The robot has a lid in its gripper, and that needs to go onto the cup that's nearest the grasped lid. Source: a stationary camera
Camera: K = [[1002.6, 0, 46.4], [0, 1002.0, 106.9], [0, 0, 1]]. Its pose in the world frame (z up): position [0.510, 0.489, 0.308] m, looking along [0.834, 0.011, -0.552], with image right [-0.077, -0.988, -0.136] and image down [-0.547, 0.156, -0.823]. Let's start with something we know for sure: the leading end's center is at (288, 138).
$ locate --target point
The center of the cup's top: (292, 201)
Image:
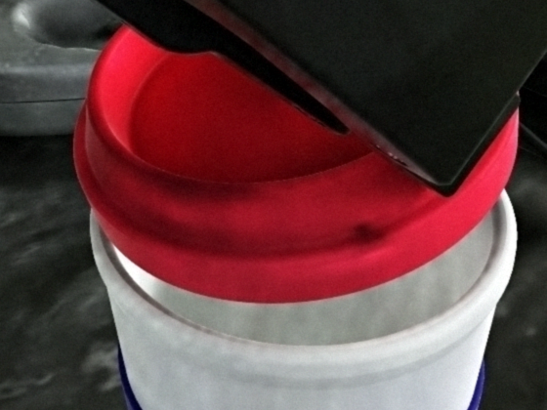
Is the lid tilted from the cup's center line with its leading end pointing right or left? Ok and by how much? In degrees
Right, 9 deg
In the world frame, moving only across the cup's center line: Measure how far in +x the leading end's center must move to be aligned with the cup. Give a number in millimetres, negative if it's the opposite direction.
-6.0
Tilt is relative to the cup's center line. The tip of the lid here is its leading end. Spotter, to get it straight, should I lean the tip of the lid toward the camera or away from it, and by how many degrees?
Toward the camera, 6°
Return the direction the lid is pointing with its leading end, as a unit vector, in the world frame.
[0.06, -0.18, -0.98]
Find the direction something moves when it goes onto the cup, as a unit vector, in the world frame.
[0.00, 0.00, -1.00]
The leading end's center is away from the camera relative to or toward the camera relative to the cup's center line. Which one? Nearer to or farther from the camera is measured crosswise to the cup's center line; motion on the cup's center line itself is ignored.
Away
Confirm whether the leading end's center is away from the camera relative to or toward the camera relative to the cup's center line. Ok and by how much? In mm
Away, 6.0 mm
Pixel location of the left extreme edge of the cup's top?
(91, 197)
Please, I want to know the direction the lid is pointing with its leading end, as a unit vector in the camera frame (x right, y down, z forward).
[0.30, 0.75, 0.59]
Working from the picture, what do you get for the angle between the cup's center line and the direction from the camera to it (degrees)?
50 deg
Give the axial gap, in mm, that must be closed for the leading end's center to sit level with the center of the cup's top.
12.8 mm
